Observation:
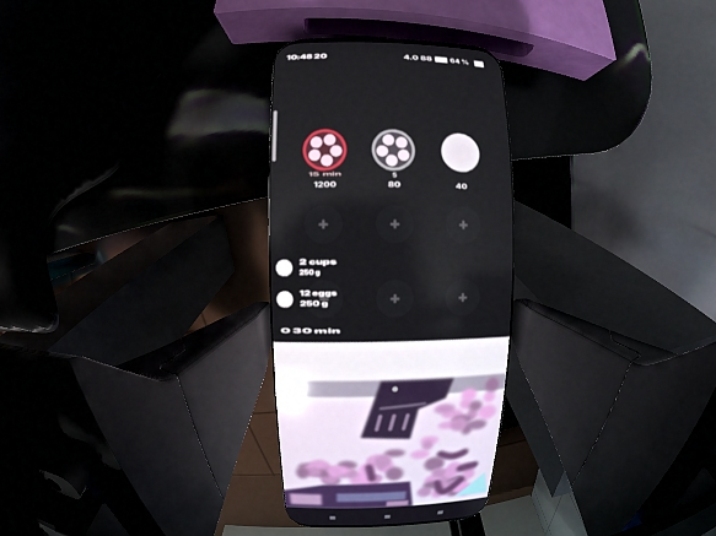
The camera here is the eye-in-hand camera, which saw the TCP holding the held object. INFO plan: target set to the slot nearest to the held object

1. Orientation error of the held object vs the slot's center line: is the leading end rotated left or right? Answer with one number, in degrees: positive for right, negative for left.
-3

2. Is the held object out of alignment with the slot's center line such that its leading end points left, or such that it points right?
left

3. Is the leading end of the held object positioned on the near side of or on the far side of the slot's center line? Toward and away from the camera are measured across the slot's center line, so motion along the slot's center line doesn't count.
far side
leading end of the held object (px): (389, 42)
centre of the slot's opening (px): (422, 32)
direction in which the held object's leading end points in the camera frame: [-0.01, -1.00, -0.07]
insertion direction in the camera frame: [0.05, -1.00, -0.07]
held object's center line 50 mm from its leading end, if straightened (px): (385, 191)
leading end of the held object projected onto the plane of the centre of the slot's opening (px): (389, 36)
